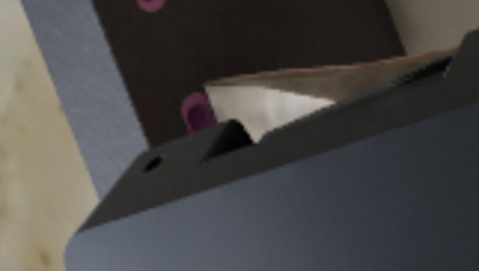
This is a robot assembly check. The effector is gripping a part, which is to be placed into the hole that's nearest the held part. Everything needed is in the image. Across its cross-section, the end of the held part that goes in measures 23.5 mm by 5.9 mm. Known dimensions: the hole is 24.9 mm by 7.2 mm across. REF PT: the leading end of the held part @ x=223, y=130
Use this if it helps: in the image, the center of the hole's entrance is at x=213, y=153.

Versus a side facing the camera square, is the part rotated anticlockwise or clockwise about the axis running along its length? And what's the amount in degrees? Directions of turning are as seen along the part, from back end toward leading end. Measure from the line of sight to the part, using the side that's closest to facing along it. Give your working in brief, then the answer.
Across its leading end, its midline runs from x=204, y=84 to x=241, y=176
Square to the camera, that would run from x=215, y=80 to x=230, y=180
So it's rolled about 17° anticlockwise
Answer: 17° anticlockwise
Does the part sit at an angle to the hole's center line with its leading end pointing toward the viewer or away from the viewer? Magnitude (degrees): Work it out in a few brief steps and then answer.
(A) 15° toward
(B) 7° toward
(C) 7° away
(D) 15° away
If it were straight, the part would be seen about 42° from end-on
It's seen about 35° from end-on
Its back end leans 42 - 35 = 7° toward the viewer, so its leading end points away from the viewer
Answer: C
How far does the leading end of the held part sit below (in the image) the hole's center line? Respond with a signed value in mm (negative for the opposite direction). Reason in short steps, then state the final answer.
Leading end at x=223, y=130, hole at x=213, y=153
Gap along the axis ≈ 4.9 mm
Pushed straight in, it lands at x=209, y=132
Its miss has a component of 22.1 px toward the top of the picture
Scale that way ≈ 4.35 px/mm
Offset = 22.1 / 4.35 = 5.1 mm
Answer: -5.1
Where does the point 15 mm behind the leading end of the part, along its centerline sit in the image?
x=261, y=124
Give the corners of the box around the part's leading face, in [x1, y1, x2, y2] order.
[201, 83, 244, 177]
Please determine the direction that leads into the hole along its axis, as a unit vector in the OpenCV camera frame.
[-0.67, 0.24, 0.70]
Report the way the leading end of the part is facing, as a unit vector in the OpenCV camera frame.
[-0.58, 0.25, 0.78]
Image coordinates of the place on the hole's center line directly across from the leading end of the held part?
x=227, y=152
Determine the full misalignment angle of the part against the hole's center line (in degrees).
7
